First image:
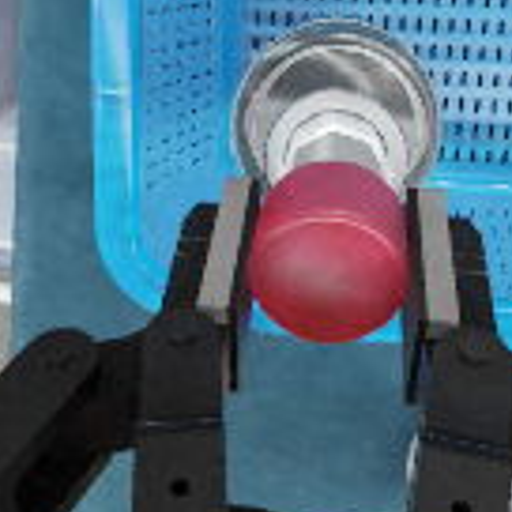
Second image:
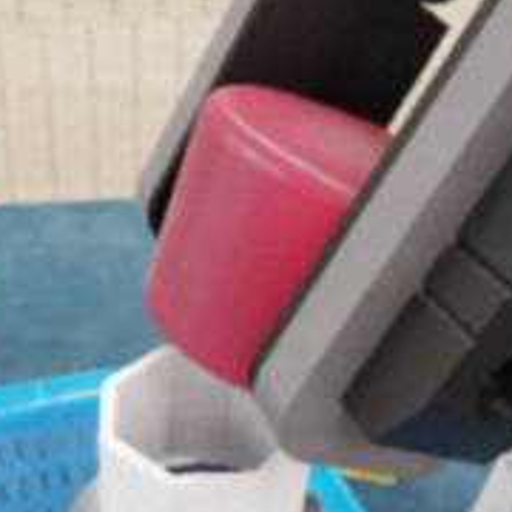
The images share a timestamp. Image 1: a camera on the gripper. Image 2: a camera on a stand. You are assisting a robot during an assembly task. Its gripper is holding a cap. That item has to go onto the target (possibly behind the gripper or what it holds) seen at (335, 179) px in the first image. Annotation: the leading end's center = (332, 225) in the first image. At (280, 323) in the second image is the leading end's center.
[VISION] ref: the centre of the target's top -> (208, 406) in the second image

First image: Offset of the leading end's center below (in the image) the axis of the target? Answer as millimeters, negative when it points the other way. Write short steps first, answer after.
Leading end at (332, 225), target at (335, 179)
Gap along the axis ≈ 9.9 mm
Pushed straight on, it lands at (332, 214)
Its miss has a component of 34.2 px down in the image
Scale that way ≈ 4.58 px/mm
Offset = 34.2 / 4.58 = 7.5 mm
So: 7.5
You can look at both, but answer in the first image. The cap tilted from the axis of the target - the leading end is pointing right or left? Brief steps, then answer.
Leading end at (332, 225)
20 mm back along its center line: (327, 280)
If it were straight, that would be at (331, 253)
The difference has a component of 3.3 px left
At about 5.52 px/mm, that's 3.3 / 5.52 = 0.6 mm
Its rear end leans asin(0.6 / 20) = 2° that way, so its leading end points right
So: right
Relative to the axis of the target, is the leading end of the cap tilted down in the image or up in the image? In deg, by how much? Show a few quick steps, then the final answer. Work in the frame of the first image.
Leading end at (332, 225)
20 mm back along its center line: (327, 280)
If it were straight, that would be at (331, 253)
The difference has a component of 27.3 px down in the image
At about 5.27 px/mm, that's 27.3 / 5.27 = 5.2 mm
Its rear end leans asin(5.2 / 20) = 15° that way, so its leading end points up in the image
So: 15° up
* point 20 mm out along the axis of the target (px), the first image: (335, 201)
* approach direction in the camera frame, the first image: [0.08, -0.22, 0.97]
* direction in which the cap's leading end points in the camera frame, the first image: [0.10, -0.47, 0.88]
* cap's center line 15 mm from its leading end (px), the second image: (333, 198)
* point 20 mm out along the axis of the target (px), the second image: (218, 246)
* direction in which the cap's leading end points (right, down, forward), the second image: [-0.37, 0.83, 0.42]
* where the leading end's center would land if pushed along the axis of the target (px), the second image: (271, 394)
